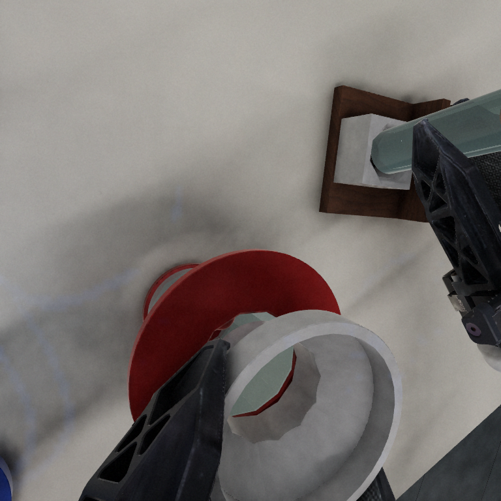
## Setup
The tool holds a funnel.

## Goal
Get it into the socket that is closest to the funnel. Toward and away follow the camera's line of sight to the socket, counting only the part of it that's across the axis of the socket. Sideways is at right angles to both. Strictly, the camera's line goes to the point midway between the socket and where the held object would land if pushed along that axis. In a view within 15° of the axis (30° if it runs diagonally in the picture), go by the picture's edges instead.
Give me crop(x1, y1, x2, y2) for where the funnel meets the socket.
crop(110, 240, 360, 490)
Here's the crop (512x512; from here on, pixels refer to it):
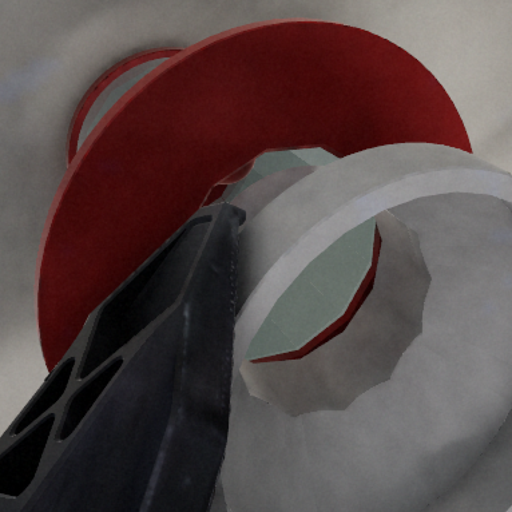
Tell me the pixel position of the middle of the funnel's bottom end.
(293, 268)
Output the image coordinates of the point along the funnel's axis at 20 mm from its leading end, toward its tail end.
(350, 325)
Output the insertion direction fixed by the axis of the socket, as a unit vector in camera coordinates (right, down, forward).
[-0.45, -0.18, 0.87]
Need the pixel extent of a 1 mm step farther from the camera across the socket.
4.3
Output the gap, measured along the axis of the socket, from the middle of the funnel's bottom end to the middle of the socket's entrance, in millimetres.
7.5
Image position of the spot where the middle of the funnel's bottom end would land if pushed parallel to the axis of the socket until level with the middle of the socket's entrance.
(275, 250)
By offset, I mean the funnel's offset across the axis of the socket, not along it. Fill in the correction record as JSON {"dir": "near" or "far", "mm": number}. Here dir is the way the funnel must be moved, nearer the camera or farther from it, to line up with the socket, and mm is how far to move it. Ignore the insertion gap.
{"dir": "far", "mm": 3.7}
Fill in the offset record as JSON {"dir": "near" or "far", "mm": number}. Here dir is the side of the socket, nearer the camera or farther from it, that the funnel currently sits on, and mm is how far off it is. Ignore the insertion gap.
{"dir": "near", "mm": 3.7}
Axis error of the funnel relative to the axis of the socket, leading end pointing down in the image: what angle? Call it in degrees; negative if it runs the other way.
-0.9
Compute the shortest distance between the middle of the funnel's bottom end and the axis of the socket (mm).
3.7
